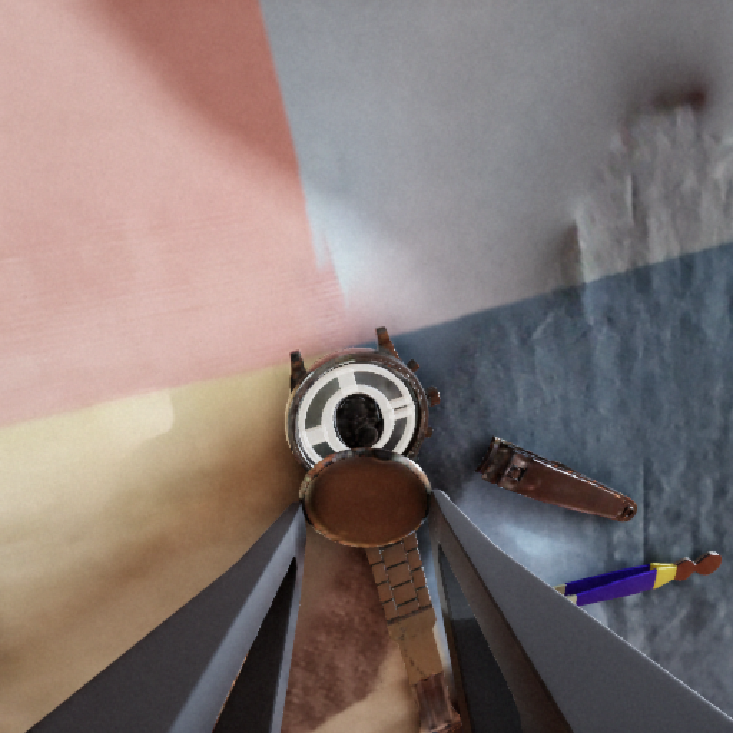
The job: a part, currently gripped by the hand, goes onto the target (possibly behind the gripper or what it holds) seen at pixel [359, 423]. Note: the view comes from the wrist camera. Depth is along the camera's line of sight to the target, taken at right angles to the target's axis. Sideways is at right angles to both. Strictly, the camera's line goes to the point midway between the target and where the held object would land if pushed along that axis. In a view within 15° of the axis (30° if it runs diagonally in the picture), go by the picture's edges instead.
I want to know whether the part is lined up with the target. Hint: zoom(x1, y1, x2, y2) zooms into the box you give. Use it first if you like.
zoom(190, 200, 560, 570)
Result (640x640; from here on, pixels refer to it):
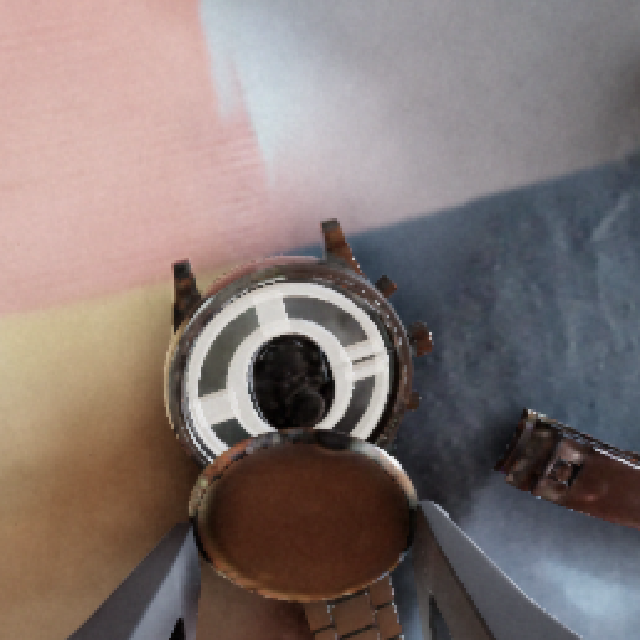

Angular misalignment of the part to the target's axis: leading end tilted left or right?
right

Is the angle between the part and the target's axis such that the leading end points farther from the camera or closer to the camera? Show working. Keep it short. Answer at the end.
Leading end at [303, 516]
10 mm back along its center line: [304, 564]
If it were straight, that would be at [317, 552]
The difference has a component of 6.7 px farther from the camera
At about 5.36 px/mm, that's 6.7 / 5.36 = 1.2 mm
Its back end leans asin(1.2 / 10) = 7° that way, so its leading end points closer to the camera
So: closer

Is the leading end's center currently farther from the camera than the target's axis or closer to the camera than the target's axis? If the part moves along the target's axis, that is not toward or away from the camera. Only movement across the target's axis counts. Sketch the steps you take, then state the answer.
Leading end at [303, 516], target at [292, 387]
Gap along the axis ≈ 6.4 mm
Pushed straight on, it lands at [296, 496]
Its miss has a component of 100.3 px farther from the camera
Scale that way ≈ 5.03 px/mm
Offset = 100.3 / 5.03 = 19.9 mm
So: farther

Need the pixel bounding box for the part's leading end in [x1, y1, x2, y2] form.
[190, 425, 417, 593]

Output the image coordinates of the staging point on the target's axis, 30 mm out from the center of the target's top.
[339, 473]

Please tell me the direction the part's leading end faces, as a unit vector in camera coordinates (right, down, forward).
[0.00, -0.43, 0.90]
